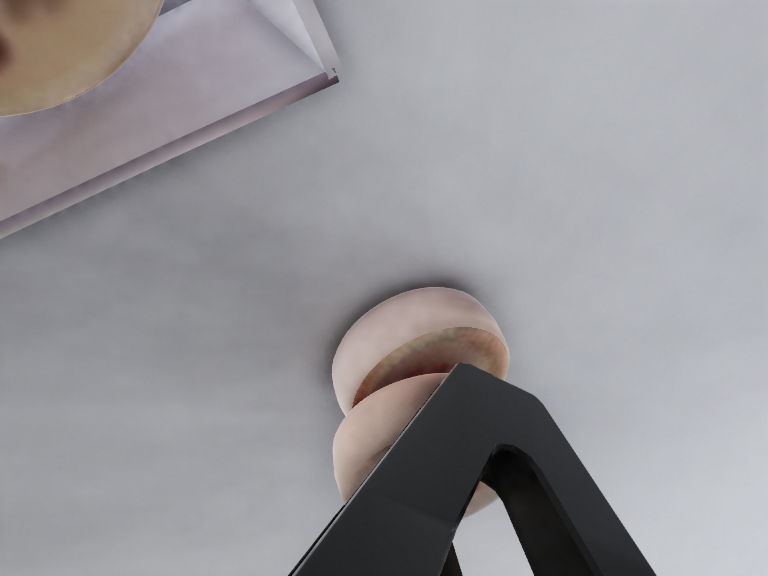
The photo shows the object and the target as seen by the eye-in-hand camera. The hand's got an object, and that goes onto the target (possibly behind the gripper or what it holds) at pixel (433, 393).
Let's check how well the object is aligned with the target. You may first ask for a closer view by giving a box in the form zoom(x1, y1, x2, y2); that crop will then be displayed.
zoom(230, 180, 580, 530)
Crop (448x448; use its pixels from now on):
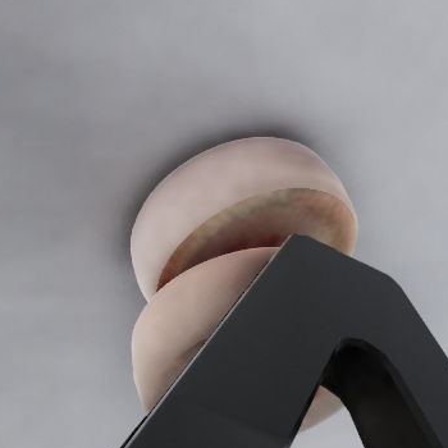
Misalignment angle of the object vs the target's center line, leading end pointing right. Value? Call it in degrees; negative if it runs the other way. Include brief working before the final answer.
Leading end at (242, 315)
10 mm back along its center line: (264, 390)
If it were straight, that would be at (277, 386)
The difference has a component of 13.7 px left
At about 9.35 px/mm, that's 13.7 / 9.35 = 1.5 mm
Its tail end leans asin(1.5 / 10) = 9° that way, so its leading end points right
Final answer: 9
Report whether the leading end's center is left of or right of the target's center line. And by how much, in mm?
left, 4.1 mm
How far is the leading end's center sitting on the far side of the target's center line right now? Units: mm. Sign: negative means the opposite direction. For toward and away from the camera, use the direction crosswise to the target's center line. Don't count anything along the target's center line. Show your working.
Leading end at (242, 315), target at (260, 273)
Gap along the axis ≈ 3.0 mm
Pushed straight on, it lands at (232, 296)
Its miss has a component of 7.5 px farther from the camera
Scale that way ≈ 5.04 px/mm
Offset = 7.5 / 5.04 = 1.5 mm
Final answer: 1.5
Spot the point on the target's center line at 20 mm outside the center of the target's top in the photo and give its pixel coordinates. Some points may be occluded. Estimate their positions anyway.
(338, 415)
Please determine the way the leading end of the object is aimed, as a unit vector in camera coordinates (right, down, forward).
[-0.21, -0.68, 0.70]
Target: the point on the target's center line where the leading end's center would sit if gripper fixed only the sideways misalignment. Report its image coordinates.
(271, 292)
